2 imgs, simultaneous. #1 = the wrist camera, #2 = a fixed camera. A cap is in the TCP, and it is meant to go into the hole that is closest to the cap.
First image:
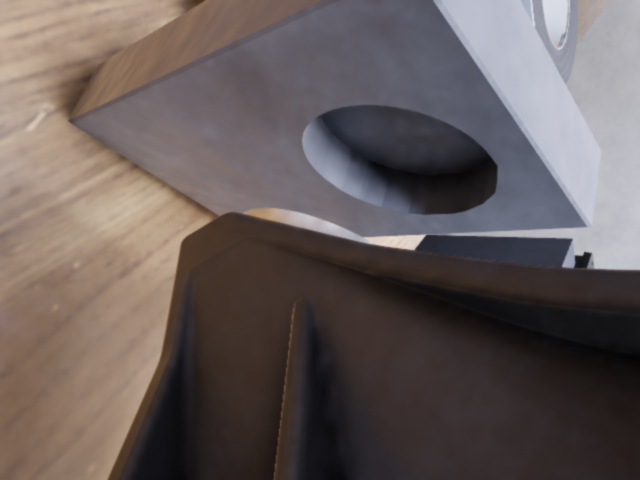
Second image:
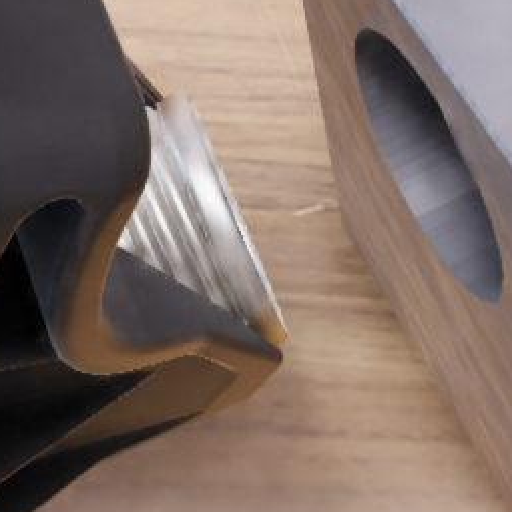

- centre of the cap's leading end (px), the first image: [330, 262]
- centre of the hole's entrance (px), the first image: [396, 168]
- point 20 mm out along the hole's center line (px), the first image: [374, 248]
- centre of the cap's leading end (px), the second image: [238, 215]
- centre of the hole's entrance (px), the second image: [424, 167]
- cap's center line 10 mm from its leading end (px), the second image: [174, 242]
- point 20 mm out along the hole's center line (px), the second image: [302, 226]
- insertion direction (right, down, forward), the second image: [0.88, -0.42, 0.22]
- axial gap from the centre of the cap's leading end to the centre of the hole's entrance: 27.0 mm
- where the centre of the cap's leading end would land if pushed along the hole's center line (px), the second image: [399, 139]
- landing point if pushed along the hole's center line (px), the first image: [364, 149]
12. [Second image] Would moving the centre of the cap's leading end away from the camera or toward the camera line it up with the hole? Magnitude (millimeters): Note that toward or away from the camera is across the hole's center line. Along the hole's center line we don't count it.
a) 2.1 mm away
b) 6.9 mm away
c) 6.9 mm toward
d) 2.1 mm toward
c
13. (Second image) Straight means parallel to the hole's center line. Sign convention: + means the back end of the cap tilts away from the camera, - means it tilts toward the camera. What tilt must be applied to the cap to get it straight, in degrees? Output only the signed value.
-6
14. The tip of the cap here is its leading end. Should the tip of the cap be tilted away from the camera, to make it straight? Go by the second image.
Yes
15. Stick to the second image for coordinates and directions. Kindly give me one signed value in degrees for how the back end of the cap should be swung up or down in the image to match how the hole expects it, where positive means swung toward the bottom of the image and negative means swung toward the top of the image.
+3°
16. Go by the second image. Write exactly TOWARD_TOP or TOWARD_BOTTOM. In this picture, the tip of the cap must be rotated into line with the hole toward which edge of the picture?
TOWARD_TOP
